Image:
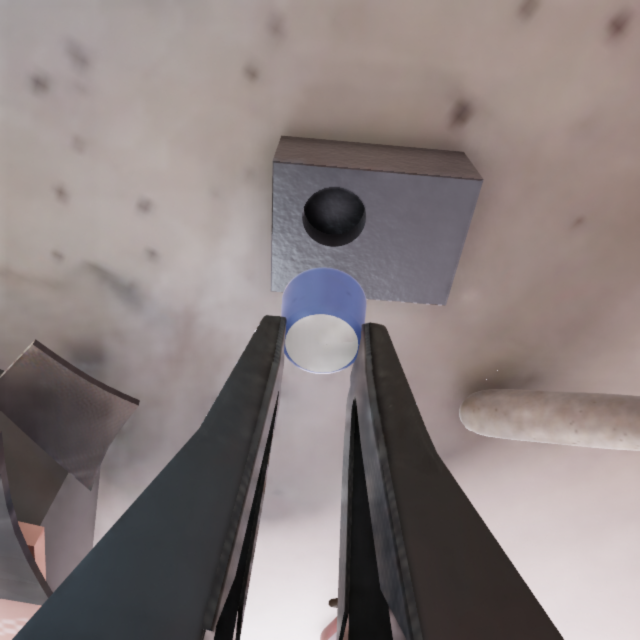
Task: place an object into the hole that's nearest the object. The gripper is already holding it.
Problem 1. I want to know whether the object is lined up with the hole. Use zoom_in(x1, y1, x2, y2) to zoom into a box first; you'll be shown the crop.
zoom_in(190, 60, 510, 380)
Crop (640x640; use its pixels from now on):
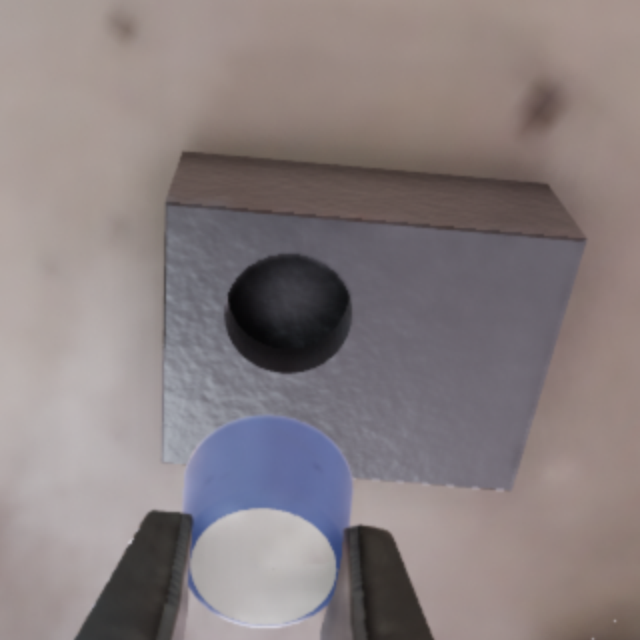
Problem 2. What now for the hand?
Swing the object's tail end 2.8 degrees away from the viewer, pivoting on its leading end. Shift the object 2.2 mm to the right and 2.4 mm away from the viewer. Then guide it straight in.
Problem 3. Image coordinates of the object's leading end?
(267, 488)
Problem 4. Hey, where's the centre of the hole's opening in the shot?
(288, 316)
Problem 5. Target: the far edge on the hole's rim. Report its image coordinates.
(286, 373)
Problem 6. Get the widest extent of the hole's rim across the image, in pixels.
128
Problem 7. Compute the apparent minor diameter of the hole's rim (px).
119
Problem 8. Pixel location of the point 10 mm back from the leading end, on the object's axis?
(265, 538)
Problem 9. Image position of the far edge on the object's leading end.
(266, 556)
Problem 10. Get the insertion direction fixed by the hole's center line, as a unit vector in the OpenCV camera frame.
[0.03, -0.60, 0.80]
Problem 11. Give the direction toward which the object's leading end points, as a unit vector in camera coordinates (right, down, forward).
[0.04, -0.56, 0.83]
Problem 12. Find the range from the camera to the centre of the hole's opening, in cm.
15.4 cm
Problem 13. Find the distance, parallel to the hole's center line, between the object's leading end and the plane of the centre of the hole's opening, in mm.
52.8 mm
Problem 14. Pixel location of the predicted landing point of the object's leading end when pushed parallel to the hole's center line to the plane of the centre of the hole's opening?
(274, 302)
